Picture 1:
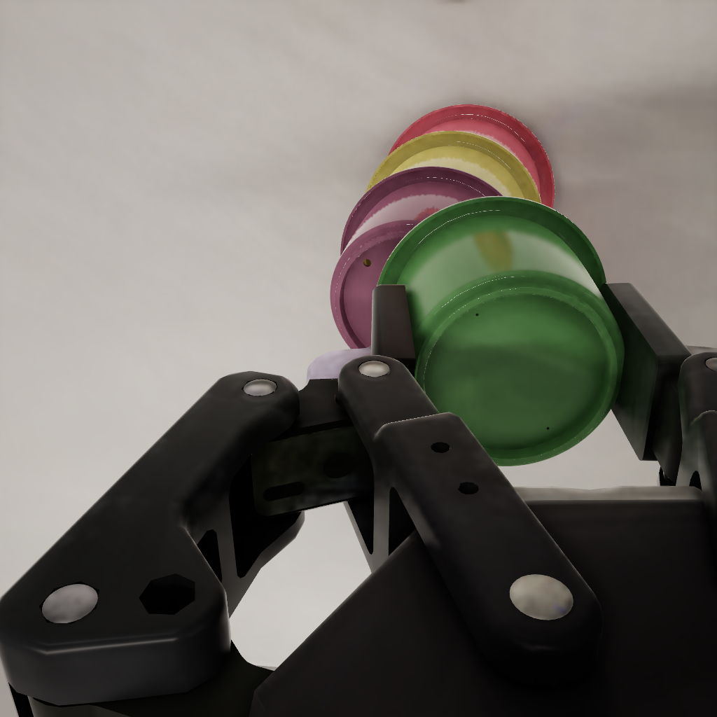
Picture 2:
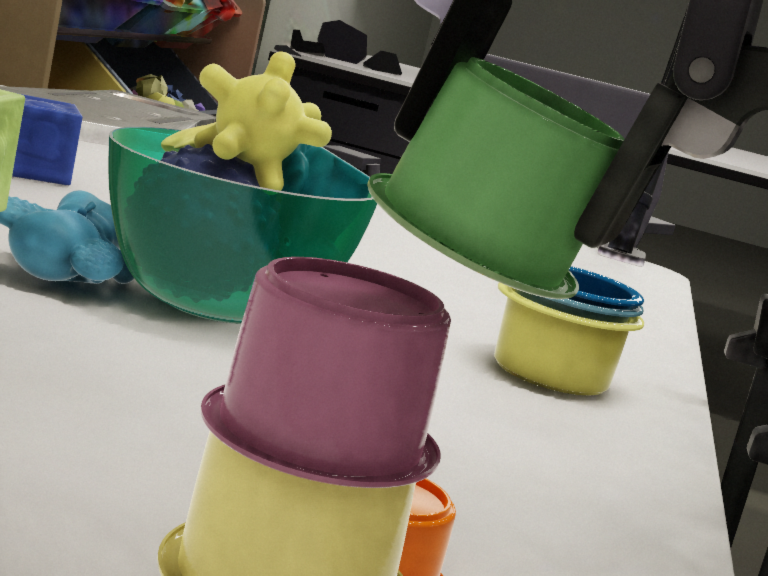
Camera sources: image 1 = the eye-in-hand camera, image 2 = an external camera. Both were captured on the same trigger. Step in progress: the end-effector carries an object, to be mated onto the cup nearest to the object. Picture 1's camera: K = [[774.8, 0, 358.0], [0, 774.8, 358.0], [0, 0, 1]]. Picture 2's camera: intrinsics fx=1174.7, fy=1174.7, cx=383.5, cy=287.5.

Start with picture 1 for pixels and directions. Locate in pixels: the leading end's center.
(488, 308)

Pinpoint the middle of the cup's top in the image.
(411, 308)

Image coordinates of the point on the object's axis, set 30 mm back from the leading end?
(510, 365)

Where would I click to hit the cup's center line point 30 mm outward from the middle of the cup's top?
(387, 358)

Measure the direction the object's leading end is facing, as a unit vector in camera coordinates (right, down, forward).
[0.00, -0.44, 0.90]

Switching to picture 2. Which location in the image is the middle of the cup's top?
(356, 284)

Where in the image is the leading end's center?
(470, 239)

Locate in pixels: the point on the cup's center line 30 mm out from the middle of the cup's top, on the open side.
(386, 160)

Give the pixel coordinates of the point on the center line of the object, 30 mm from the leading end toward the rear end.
(532, 125)

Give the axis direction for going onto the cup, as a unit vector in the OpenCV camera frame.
[-0.23, 0.95, 0.23]

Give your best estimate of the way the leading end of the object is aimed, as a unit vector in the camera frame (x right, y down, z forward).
[-0.45, 0.85, 0.29]

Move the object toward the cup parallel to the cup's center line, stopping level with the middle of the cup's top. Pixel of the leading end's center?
(453, 306)

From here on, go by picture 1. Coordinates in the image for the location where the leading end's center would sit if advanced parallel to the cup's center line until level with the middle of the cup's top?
(494, 283)

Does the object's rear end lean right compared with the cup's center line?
Yes

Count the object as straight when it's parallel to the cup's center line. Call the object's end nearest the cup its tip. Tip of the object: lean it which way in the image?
Right

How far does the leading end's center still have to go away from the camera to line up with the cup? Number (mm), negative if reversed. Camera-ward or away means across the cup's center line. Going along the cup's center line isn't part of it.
+14.8

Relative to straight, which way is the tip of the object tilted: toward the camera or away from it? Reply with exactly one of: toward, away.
away

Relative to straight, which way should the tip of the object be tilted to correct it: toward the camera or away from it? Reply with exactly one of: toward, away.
toward
